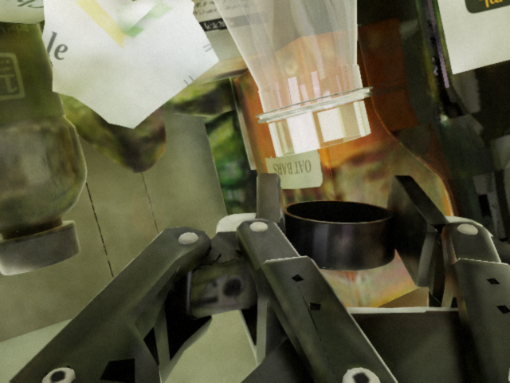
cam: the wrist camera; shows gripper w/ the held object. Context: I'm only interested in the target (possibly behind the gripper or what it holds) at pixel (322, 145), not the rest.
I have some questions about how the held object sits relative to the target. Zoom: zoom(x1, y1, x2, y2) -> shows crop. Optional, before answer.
zoom(250, 90, 430, 270)
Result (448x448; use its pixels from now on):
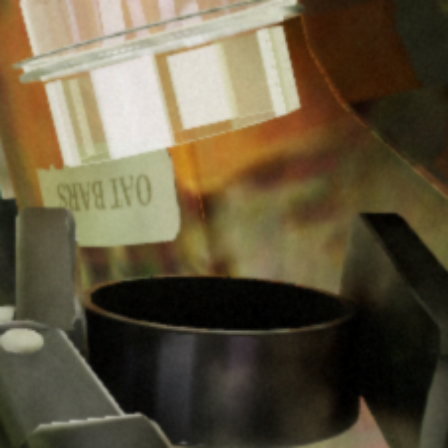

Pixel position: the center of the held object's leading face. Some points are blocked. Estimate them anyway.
(216, 298)

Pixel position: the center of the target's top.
(179, 138)

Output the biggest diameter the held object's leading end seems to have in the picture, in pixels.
284 px

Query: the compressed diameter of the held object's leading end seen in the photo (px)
61 px

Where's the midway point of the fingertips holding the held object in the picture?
(204, 271)

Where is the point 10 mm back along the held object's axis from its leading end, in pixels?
(214, 369)

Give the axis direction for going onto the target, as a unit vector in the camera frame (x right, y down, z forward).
[-0.24, -0.97, -0.11]

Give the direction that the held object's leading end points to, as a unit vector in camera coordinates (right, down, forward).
[0.00, -0.98, -0.18]

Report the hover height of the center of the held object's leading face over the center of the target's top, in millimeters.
22 mm

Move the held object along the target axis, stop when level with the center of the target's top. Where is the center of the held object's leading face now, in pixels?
(180, 139)

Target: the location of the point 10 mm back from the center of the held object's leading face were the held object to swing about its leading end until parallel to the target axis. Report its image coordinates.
(231, 368)

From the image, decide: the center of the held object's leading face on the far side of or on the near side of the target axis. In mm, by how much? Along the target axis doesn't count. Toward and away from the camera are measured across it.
Unclear from this view: probably between 16 mm to the near side and 6 mm to the far side. A closer look or another angle would help.

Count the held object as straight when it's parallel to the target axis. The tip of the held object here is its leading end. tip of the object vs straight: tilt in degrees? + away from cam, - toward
-2°

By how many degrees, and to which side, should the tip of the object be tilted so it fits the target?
14° to the left

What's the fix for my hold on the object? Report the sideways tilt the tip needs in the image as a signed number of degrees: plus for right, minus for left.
-14°

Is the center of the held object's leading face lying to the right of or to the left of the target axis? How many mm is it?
0 mm

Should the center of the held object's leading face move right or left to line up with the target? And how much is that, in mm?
0 mm
